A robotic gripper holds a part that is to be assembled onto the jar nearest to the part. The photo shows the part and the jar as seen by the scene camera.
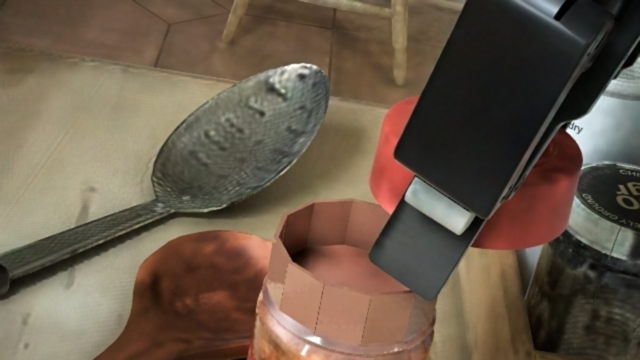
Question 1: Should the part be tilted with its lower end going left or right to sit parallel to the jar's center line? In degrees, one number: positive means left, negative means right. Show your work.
Lower end at (468, 196)
10 mm back along its center line: (475, 165)
If it were straight, that would be at (476, 165)
The difference has a component of 0.6 px left
At about 3.66 px/mm, that's 0.6 / 3.66 = 0.2 mm
Its rear end leans asin(0.2 / 10) = 1° that way, so its lower end points right
=> 1
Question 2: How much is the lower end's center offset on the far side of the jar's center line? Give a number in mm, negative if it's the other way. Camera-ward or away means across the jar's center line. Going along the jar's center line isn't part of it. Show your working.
Lower end at (468, 196), jar at (361, 244)
Gap along the axis ≈ 19.4 mm
Pushed straight on, it lands at (454, 254)
Its miss has a component of 11.4 px away from the camera
Scale that way ≈ 1.85 px/mm
Offset = 11.4 / 1.85 = 6.2 mm
=> 6.2
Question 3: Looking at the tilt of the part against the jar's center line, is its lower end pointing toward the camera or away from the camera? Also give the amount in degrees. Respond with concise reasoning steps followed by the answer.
If it were straight, the part would be seen about 61° from end-on
It's seen about 63° from end-on
Its rear end leans 63 - 61 = 2° away from the camera, so its lower end points toward the camera
=> toward, 2°
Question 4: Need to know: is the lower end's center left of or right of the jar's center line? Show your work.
Lower end at (468, 196), jar at (361, 244)
Gap along the axis ≈ 19.4 mm
Pushed straight on, it lands at (454, 254)
Its miss has a component of 92.5 px right
Scale that way ≈ 3.53 px/mm
Offset = 92.5 / 3.53 = 26.2 mm
=> right
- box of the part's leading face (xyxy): [368, 149, 568, 250]
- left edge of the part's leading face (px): (369, 175)
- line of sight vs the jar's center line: 58°
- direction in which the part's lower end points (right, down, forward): [-0.15, 0.87, 0.47]
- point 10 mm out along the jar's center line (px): (367, 214)
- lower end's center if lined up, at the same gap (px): (373, 185)
